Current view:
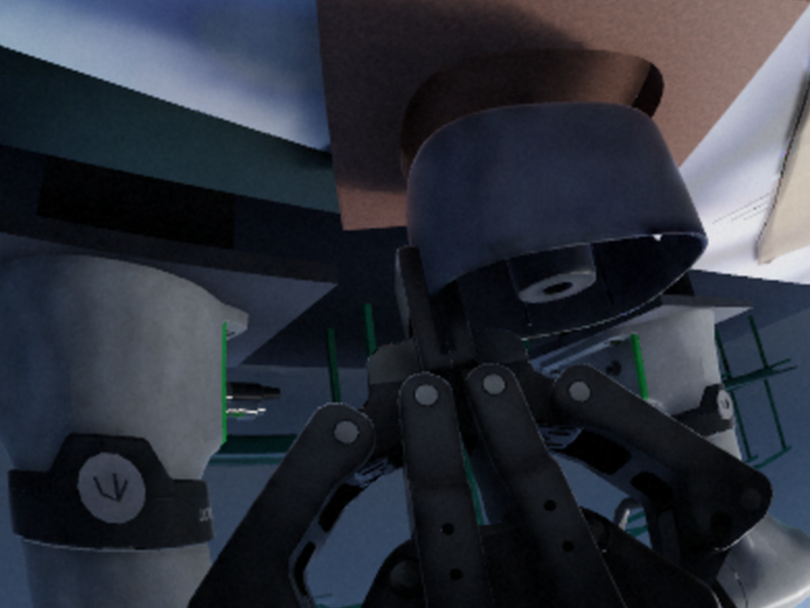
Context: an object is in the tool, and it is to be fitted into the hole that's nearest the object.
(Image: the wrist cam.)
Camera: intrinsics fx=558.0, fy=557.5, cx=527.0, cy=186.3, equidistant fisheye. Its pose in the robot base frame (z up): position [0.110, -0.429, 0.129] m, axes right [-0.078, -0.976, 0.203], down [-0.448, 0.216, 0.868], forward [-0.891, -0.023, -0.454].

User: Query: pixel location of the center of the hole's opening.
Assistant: (529, 136)
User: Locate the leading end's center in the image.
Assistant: (526, 173)
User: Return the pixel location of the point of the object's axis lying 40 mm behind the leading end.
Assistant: (557, 288)
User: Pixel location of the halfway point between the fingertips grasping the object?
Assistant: (420, 263)
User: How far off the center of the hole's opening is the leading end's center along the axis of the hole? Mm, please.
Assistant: 13.4 mm
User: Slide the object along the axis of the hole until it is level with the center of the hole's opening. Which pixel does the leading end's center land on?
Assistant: (518, 139)
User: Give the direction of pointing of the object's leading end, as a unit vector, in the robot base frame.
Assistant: [-0.02, 0.02, -1.00]
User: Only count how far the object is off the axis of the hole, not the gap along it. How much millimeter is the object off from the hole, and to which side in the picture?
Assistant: 3.8 mm to the left
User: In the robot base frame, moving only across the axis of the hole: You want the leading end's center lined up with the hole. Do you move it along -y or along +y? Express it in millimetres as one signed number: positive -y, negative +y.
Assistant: 3.8
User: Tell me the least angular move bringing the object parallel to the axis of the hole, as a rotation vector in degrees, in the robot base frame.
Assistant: [-1, -1, 0]
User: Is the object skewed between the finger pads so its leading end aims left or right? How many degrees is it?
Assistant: 0°
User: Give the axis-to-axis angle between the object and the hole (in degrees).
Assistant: 2°
